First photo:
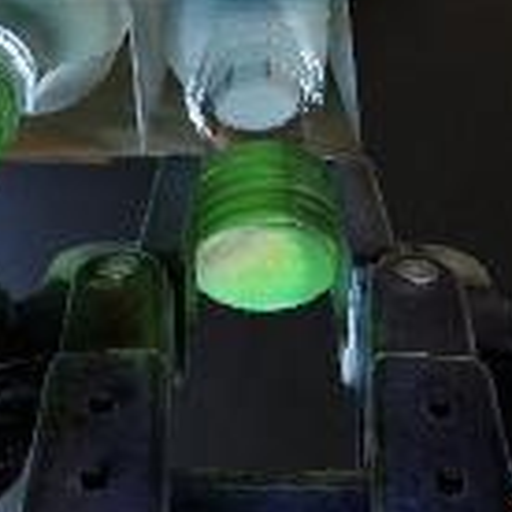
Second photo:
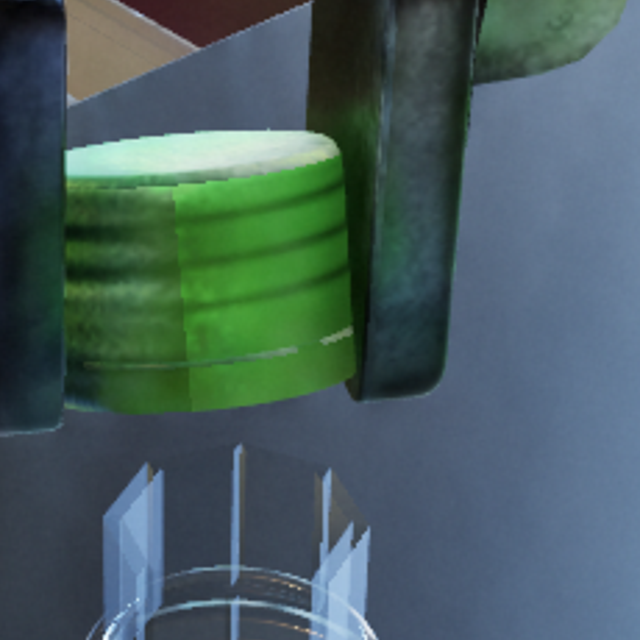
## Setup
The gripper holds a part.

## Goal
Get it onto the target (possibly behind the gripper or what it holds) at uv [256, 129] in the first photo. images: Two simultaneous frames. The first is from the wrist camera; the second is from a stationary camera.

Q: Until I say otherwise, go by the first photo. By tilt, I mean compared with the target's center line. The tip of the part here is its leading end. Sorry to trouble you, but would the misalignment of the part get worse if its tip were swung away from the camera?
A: No
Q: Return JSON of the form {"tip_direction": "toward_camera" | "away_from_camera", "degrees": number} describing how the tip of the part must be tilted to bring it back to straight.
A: {"tip_direction": "away_from_camera", "degrees": 24}
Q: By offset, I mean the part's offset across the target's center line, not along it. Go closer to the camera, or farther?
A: Closer.
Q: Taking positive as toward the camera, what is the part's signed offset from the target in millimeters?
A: -8.4 mm
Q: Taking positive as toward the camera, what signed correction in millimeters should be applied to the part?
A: +8.4 mm
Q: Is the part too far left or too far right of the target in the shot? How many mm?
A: Right, 0.8 mm
